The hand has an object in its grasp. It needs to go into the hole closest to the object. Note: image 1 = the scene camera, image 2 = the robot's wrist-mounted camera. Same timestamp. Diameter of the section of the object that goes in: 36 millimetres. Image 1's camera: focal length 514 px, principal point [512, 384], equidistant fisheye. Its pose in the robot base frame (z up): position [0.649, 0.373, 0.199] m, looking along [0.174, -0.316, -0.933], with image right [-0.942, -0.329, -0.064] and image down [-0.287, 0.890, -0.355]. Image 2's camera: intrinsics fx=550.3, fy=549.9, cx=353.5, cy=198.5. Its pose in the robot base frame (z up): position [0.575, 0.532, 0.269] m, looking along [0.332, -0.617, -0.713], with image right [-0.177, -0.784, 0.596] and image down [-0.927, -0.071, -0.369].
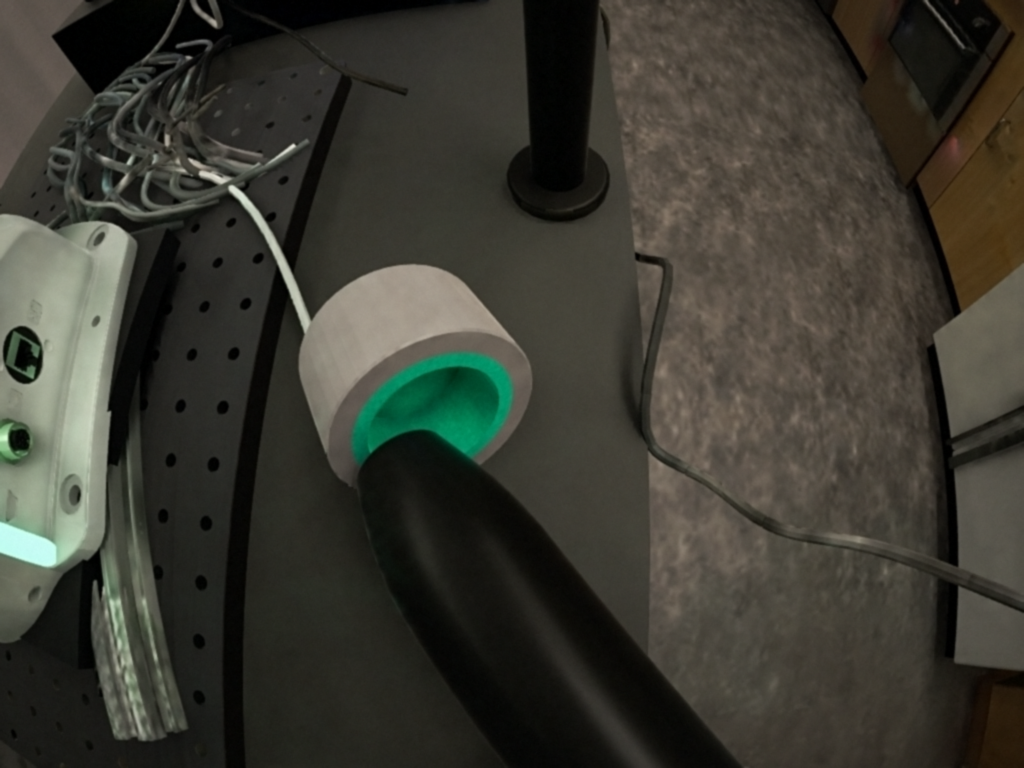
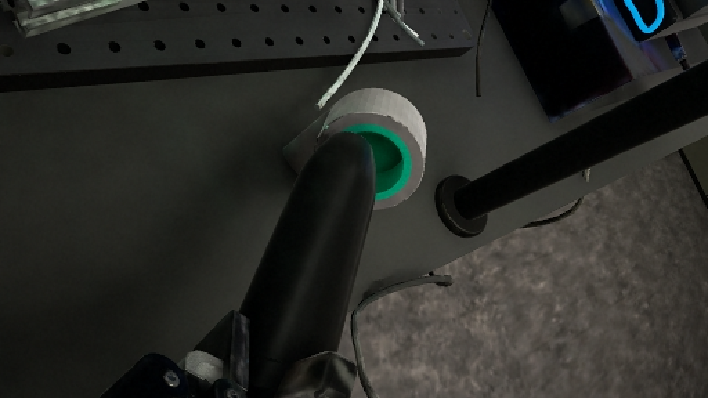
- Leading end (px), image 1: [397, 459]
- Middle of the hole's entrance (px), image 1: [435, 423]
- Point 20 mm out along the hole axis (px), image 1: [469, 479]
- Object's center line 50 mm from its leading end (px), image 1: [508, 622]
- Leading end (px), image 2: [349, 149]
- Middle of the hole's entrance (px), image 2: [367, 163]
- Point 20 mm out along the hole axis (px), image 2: [363, 182]
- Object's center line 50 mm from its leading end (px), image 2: [327, 215]
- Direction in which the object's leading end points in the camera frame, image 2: [0.20, -0.66, 0.73]
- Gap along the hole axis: 4.0 mm
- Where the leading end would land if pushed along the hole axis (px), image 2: [350, 146]
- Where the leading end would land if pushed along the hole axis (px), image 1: [391, 448]

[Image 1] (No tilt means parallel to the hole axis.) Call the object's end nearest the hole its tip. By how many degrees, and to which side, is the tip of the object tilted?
5° to the left

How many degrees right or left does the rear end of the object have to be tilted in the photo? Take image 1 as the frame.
5° left.

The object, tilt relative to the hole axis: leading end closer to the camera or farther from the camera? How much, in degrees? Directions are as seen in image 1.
Closer, 9°

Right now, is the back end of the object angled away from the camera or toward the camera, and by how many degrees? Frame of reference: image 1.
Away from the camera, 9 degrees

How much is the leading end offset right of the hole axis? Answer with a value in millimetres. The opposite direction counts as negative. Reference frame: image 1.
-13.4

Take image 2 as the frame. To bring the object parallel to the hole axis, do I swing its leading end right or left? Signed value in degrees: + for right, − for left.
-1
